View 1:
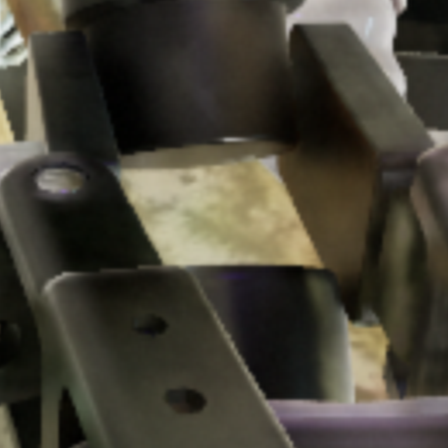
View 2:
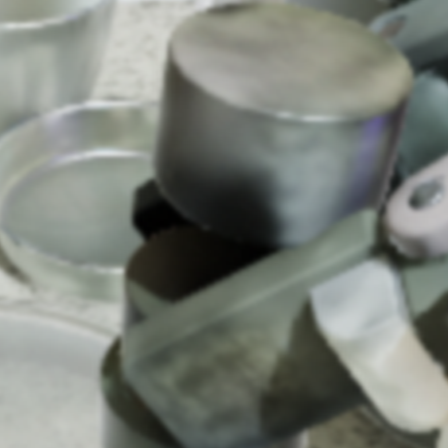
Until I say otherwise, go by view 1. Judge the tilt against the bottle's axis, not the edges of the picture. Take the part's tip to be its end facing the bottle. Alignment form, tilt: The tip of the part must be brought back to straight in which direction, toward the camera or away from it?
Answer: The tip must be brought back 5° toward the camera.
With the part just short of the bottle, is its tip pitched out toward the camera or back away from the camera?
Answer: Back away from the camera
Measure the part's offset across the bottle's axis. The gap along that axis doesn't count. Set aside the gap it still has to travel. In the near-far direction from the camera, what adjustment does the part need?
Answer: Move it farther from the camera.
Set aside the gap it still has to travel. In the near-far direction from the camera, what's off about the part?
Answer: It's too near the camera.
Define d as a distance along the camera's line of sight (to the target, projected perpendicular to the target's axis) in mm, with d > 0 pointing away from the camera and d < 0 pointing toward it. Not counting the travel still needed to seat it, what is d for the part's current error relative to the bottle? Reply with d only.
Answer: -5.7
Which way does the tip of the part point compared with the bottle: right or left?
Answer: Right
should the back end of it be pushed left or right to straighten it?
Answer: right
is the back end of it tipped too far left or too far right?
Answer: left
